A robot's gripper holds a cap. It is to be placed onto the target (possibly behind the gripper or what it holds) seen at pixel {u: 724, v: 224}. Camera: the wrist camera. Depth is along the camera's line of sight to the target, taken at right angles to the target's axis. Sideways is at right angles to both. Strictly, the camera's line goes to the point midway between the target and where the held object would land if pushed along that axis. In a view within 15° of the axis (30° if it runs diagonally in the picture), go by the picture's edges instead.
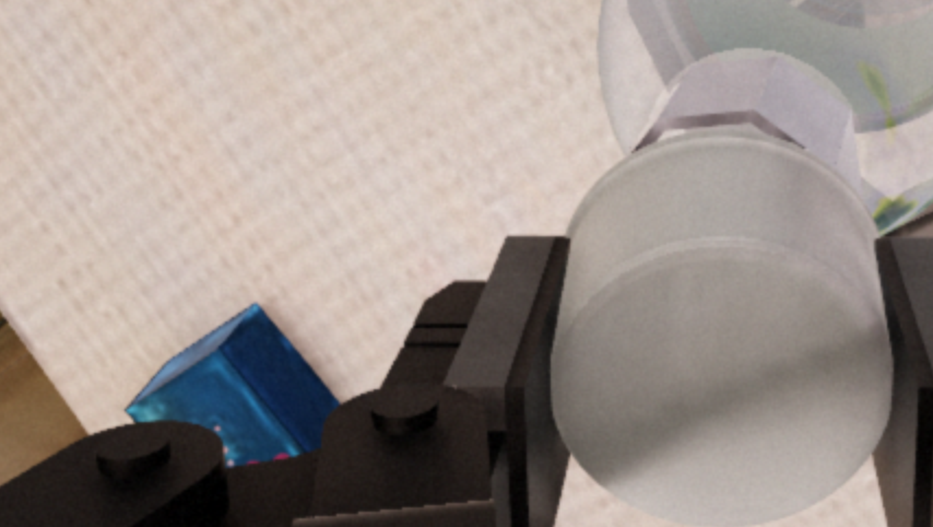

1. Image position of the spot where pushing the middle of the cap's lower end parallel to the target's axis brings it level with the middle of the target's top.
(730,254)
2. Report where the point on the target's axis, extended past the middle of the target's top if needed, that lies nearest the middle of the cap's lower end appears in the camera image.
(716,244)
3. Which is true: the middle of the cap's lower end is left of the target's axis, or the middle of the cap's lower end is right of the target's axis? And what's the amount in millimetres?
1.8 mm right
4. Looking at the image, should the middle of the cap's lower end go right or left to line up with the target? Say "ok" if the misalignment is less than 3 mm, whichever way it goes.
ok
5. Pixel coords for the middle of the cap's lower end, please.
(722,275)
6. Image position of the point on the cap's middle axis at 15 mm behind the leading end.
(722,355)
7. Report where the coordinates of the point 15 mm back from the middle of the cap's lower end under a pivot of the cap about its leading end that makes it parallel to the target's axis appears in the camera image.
(693,346)
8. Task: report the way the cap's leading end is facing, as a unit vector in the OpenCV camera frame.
[-0.02, -0.41, 0.91]
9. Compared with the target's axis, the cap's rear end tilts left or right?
Right
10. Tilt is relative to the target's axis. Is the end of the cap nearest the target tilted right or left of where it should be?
left
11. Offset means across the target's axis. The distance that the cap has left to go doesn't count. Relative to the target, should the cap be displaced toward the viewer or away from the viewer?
Toward the viewer
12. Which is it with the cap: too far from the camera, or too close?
Too far from the camera, 3.1 mm.
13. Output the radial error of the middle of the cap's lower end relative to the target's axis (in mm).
3.6
